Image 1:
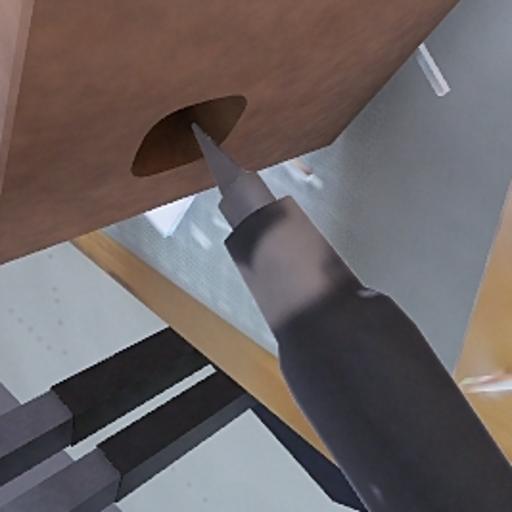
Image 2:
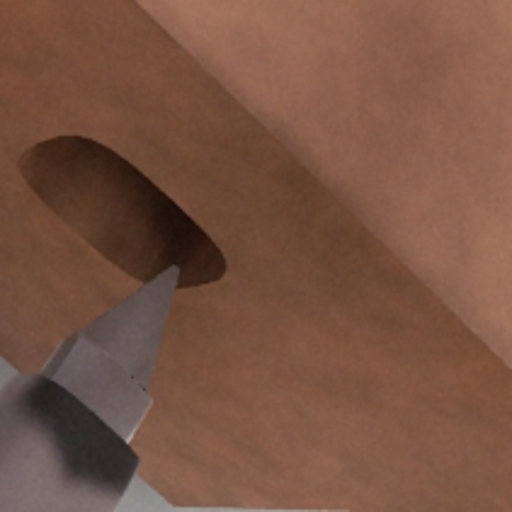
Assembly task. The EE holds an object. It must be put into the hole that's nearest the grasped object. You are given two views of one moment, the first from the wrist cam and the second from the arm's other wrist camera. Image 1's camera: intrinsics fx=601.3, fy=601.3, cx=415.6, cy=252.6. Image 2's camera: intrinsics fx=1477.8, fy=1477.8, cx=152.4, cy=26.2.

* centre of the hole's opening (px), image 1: (189, 137)
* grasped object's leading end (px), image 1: (193, 124)
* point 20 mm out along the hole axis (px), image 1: (262, 248)
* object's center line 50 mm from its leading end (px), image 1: (392, 421)
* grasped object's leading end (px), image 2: (176, 267)
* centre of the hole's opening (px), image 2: (119, 215)
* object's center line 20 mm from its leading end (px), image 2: (47, 462)
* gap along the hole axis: 1 mm
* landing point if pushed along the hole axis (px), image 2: (182, 257)
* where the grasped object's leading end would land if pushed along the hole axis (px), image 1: (188, 118)
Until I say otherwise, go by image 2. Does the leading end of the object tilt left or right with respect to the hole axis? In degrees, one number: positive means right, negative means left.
1.5
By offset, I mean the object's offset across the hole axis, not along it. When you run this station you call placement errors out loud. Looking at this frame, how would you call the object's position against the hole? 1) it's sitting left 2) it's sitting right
2
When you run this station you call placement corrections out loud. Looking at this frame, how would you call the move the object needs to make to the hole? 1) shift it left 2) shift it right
1
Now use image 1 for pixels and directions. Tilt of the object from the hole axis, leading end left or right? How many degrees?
left, 0.6°
